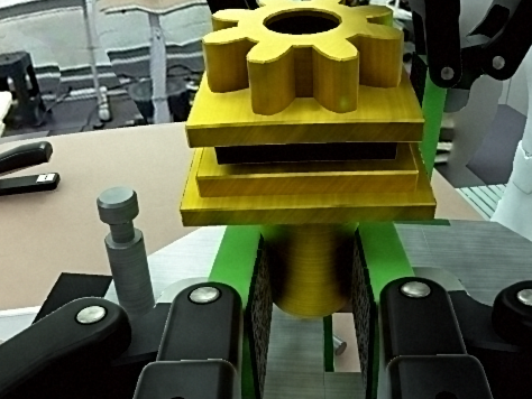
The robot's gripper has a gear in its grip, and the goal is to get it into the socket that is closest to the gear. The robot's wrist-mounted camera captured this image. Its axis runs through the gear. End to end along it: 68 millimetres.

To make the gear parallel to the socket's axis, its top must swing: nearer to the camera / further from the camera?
Further
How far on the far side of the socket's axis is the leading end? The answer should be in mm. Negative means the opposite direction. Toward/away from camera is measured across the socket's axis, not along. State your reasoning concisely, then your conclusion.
Leading end at (310, 283), socket at (389, 321)
Gap along the axis ≈ 13.3 mm
Pushed straight in, it lands at (308, 321)
Its miss has a component of 10.5 px nearer to the camera
Scale that way ≈ 2.5 px/mm
Offset = 10.5 / 2.5 = 4.2 mm
=> -4.2
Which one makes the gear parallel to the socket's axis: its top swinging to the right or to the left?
Right
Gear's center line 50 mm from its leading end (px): (305, 111)
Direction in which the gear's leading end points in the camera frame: [0.04, 0.70, 0.71]
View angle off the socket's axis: 48°
